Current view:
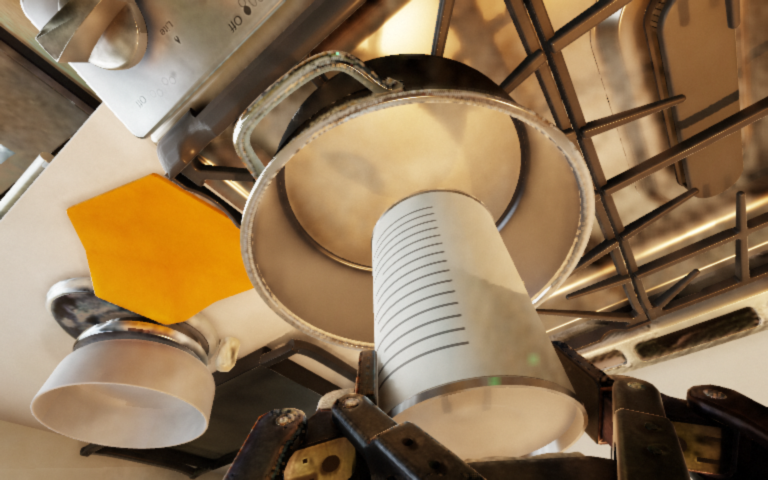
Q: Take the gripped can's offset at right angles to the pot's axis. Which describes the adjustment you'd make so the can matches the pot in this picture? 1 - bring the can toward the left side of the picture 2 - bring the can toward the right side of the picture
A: 1
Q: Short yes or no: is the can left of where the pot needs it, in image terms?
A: No
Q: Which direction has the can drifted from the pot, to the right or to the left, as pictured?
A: It has drifted to the right.
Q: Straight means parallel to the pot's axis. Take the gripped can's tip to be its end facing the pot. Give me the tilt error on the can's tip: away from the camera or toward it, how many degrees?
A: Away from the camera, 4°
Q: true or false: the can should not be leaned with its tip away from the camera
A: true
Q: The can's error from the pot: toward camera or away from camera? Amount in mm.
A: Toward camera, 21.3 mm.
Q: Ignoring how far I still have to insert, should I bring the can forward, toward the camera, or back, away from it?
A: I should bring it back.
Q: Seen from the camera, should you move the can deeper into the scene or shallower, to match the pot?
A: Deeper
